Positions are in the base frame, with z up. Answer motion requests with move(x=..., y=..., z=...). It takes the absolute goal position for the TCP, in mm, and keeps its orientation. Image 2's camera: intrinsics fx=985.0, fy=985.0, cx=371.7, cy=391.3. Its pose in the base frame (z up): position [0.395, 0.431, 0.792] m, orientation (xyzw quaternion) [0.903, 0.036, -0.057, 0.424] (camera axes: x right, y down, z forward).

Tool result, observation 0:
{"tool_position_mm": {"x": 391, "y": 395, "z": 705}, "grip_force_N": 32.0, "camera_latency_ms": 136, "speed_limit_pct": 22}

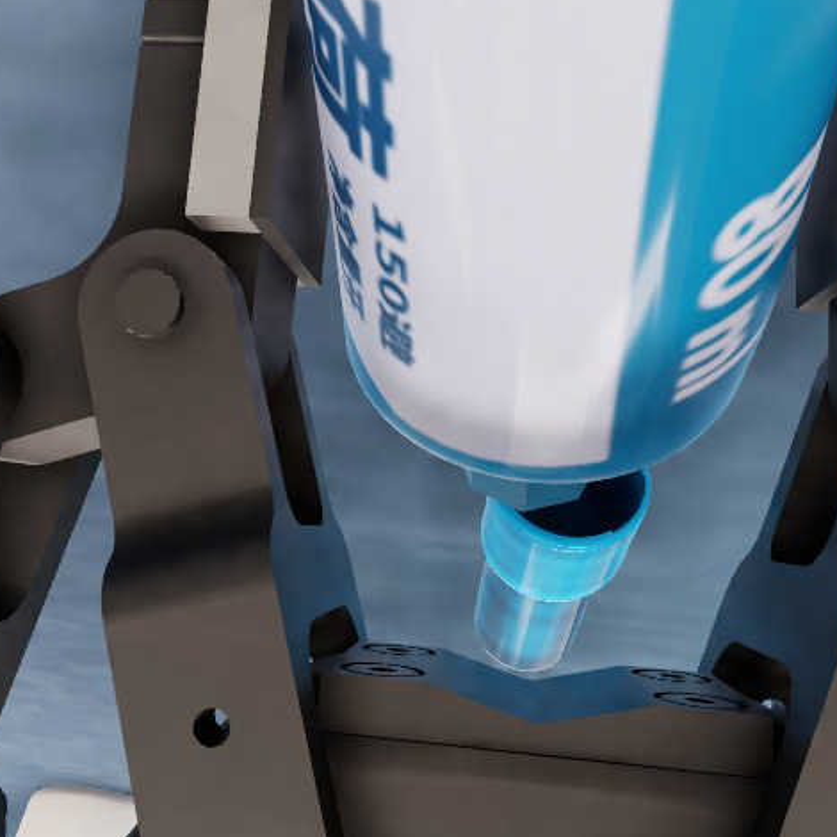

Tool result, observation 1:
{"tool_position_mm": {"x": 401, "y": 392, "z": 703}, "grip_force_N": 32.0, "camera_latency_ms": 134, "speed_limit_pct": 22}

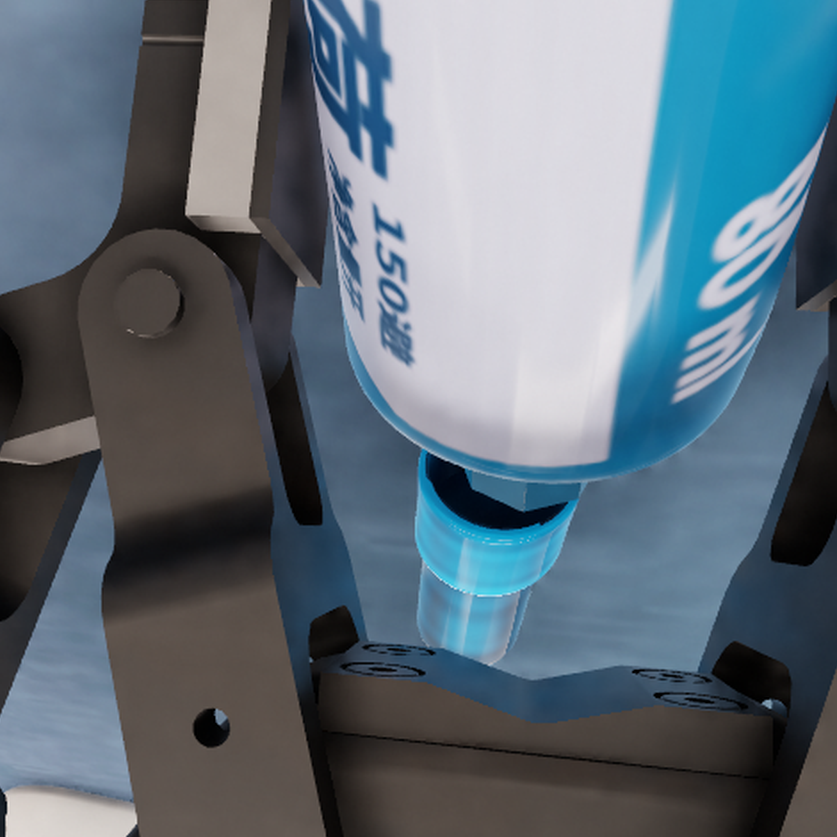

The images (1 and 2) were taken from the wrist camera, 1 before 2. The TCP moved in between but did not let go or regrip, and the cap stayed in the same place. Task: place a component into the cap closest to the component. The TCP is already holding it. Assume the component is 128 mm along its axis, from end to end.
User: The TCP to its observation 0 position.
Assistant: move(x=391, y=395, z=705)
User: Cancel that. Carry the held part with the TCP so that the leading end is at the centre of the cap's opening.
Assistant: move(x=398, y=385, z=701)
